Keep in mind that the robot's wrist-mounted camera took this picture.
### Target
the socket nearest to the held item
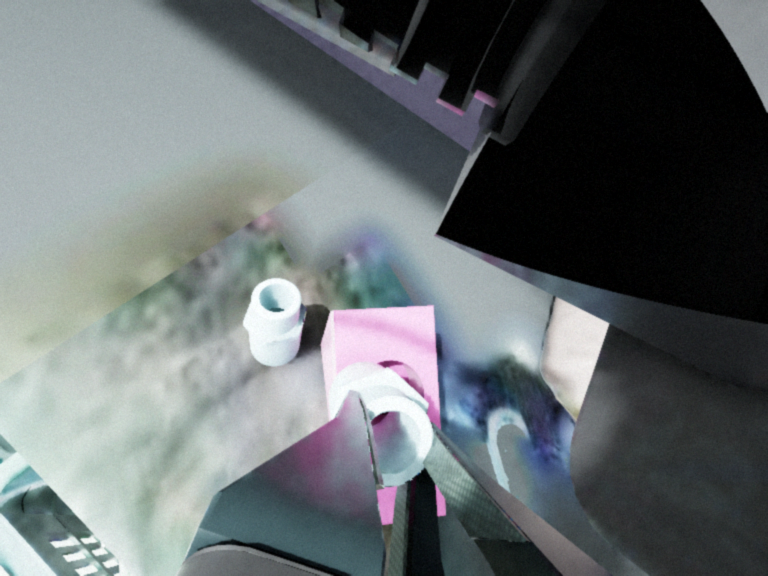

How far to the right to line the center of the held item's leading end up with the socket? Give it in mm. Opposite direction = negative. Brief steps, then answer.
Leading end at (364, 397), socket at (390, 396)
Gap along the axis ≈ 1.7 mm
Pushed straight in, it lands at (363, 396)
Its miss has a component of 26.4 px to the left
Scale that way ≈ 2.2 px/mm
Offset = 26.4 / 2.2 = 12.0 mm
=> 12.0
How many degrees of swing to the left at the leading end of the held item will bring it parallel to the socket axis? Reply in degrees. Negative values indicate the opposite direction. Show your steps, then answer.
Leading end at (364, 397)
50 mm back along its center line: (384, 430)
If it were straight, that would be at (383, 431)
The difference has a component of 1.0 px to the right
At about 3.18 px/mm, that's 1.0 / 3.18 = 0.3 mm
Its rear end leans asin(0.3 / 50) = 0° that way
=> 0
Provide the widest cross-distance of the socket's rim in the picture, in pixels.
73 px
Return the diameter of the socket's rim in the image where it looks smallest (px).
69 px
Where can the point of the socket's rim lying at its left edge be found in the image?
(354, 397)
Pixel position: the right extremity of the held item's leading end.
(398, 395)
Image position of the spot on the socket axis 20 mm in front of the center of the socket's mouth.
(399, 406)
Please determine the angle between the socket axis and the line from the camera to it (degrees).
16 deg
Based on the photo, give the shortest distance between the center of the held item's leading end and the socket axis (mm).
12.0 mm
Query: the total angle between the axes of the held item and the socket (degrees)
1 deg
